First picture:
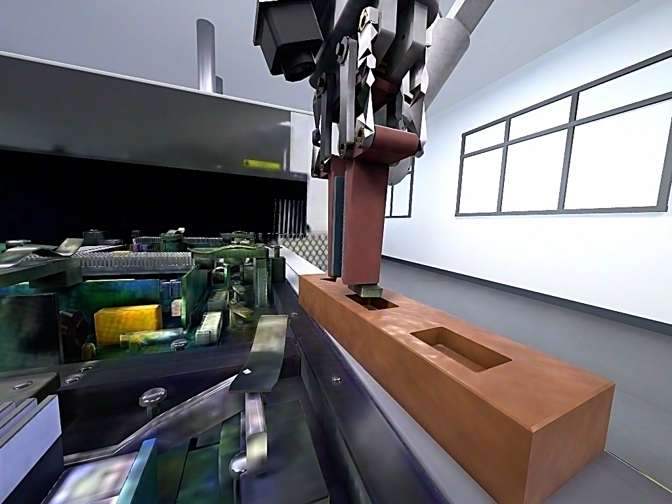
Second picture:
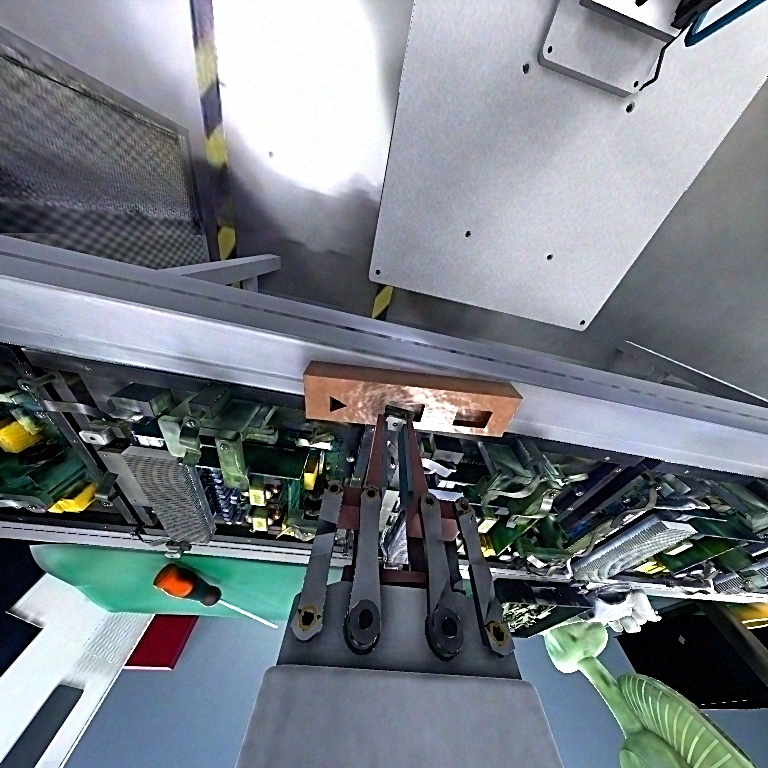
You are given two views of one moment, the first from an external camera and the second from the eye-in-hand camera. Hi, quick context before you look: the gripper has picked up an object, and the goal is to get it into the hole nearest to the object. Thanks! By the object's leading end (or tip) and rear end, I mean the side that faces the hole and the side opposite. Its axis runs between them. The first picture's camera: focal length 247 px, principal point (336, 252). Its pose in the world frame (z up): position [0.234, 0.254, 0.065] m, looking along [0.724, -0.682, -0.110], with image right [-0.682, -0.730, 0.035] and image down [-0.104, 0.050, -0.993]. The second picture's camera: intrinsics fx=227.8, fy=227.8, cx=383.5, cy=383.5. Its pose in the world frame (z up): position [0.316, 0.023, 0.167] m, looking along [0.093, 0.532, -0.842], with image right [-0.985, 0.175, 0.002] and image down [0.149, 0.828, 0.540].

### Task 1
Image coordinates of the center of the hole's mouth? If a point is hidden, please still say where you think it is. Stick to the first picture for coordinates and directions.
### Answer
(370, 300)

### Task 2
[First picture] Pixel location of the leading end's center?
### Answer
(364, 292)

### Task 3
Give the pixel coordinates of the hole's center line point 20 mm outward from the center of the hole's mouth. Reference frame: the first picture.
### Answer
(372, 266)

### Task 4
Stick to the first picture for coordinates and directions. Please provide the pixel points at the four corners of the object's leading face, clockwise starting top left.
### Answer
(347, 287), (366, 287), (382, 297), (361, 297)

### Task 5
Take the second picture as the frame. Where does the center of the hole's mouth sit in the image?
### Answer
(405, 411)

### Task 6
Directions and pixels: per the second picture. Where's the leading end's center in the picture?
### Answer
(397, 414)

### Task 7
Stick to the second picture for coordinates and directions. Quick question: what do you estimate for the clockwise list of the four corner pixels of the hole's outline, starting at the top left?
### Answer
(389, 400), (425, 404), (420, 422), (386, 418)

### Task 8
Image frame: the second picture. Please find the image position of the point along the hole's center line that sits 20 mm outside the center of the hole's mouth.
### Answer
(407, 429)

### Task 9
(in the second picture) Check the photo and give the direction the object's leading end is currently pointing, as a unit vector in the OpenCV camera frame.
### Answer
[0.01, -0.49, 0.87]

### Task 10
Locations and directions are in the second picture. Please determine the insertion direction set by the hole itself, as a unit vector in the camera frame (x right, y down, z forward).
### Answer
[0.00, -0.54, 0.84]

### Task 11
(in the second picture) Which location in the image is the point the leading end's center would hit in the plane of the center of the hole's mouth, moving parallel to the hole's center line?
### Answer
(397, 411)

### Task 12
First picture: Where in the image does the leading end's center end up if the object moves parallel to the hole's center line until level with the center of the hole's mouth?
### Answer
(363, 297)

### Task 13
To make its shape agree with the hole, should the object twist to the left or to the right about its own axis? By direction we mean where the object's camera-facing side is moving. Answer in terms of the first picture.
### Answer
Right

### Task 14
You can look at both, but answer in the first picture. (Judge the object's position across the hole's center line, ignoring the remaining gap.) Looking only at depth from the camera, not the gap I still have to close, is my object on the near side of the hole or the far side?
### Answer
It's on the far side.

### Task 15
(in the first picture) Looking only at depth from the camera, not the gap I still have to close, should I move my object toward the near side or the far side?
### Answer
Toward the near side.

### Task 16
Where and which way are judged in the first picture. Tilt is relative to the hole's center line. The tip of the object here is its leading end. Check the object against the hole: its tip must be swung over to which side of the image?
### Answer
Right
